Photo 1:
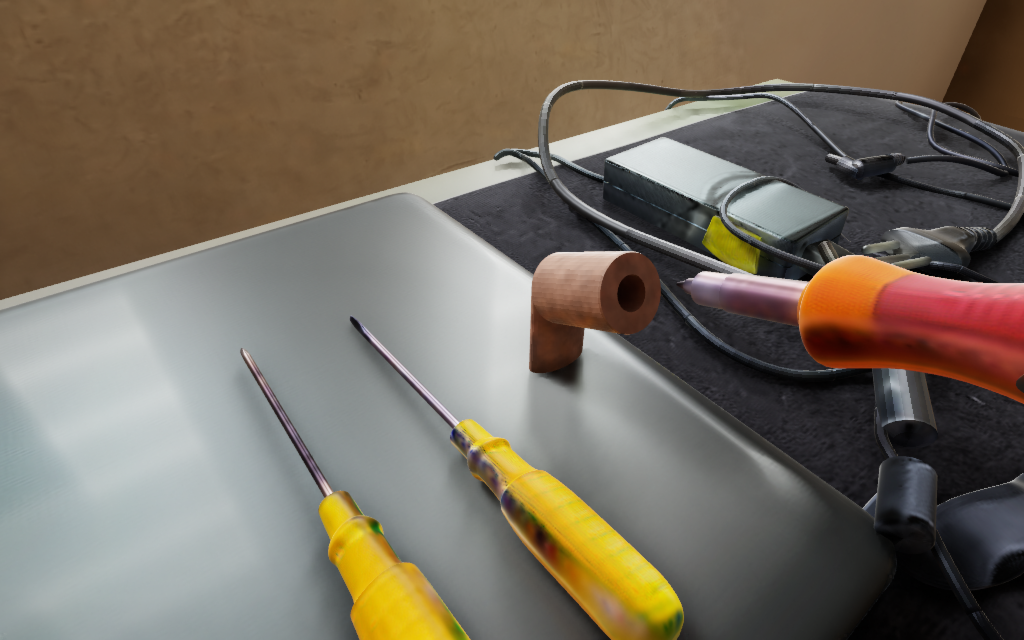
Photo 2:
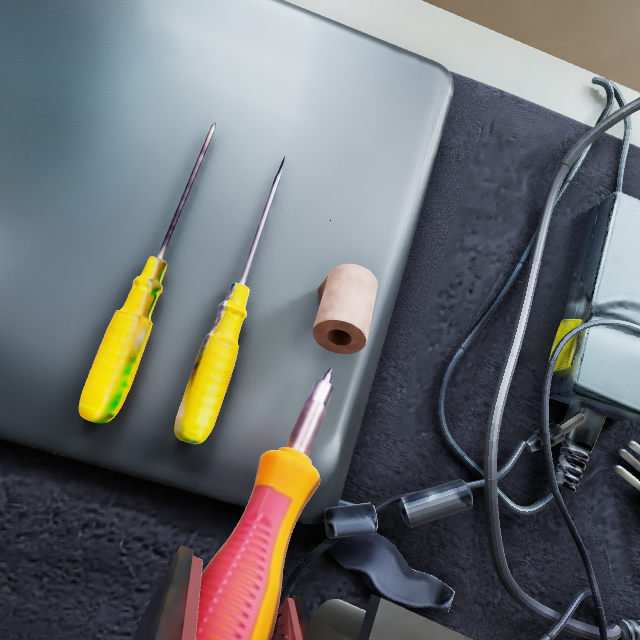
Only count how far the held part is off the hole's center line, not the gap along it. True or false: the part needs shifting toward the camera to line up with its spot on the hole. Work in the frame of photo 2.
False

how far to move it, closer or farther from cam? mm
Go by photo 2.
farther, 3.5 mm

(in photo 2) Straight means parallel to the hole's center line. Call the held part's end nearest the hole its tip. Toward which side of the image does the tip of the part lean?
Right
